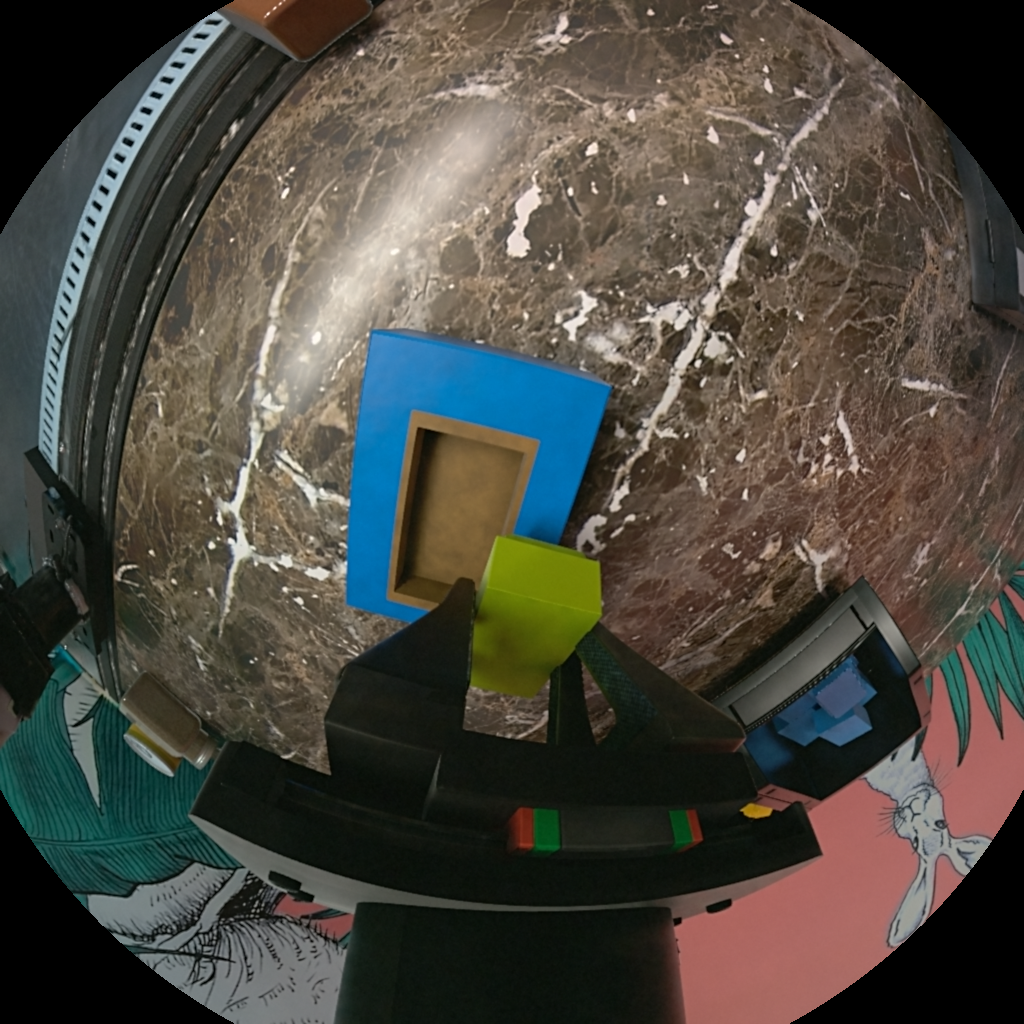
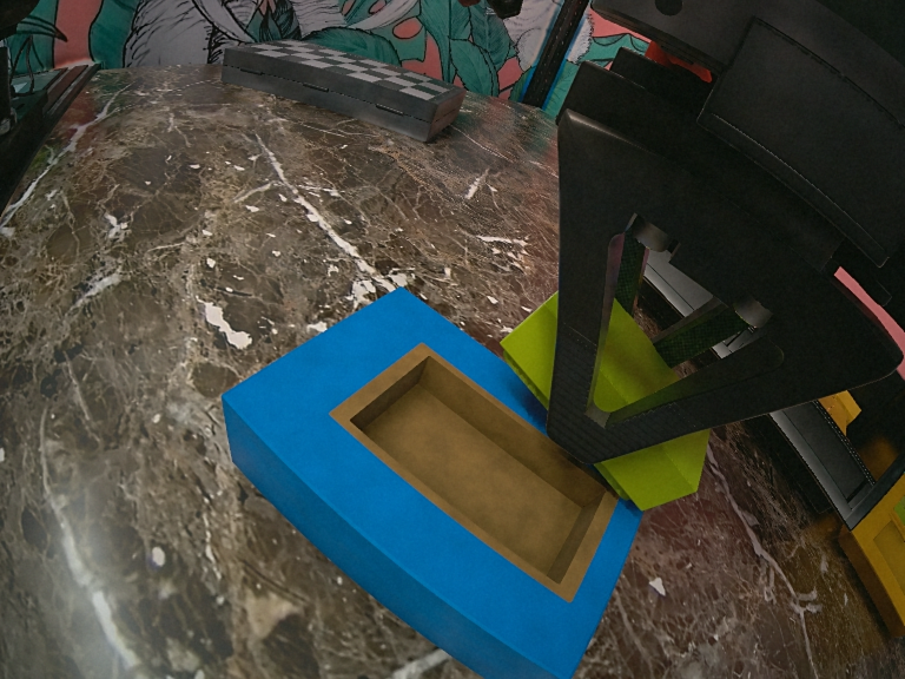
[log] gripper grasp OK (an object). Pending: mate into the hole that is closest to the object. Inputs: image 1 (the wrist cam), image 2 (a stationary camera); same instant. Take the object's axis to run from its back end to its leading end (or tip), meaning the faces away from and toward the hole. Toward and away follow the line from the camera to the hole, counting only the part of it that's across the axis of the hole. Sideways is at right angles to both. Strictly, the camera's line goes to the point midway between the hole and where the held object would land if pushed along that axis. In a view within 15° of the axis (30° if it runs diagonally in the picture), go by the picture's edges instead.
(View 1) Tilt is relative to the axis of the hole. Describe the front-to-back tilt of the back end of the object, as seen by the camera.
Leaning away from the camera
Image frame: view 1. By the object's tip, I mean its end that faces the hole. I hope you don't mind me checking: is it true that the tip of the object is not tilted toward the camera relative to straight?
No
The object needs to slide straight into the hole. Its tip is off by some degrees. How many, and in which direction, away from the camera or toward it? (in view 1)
15.6 degrees, toward the camera.
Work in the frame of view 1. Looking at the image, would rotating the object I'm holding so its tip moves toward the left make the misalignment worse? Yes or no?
No
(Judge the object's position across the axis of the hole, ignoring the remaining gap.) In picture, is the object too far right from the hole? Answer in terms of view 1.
Yes
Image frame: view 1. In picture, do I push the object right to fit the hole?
No
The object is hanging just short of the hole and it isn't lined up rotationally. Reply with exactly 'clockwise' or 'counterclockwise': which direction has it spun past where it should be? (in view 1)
clockwise
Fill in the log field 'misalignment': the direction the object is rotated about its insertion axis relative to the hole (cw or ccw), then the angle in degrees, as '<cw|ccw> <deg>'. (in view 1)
cw 1.6
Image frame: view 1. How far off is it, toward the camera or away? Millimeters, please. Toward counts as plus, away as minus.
-16 mm
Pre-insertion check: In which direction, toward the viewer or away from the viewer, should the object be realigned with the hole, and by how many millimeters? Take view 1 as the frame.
Toward the viewer, 16 mm
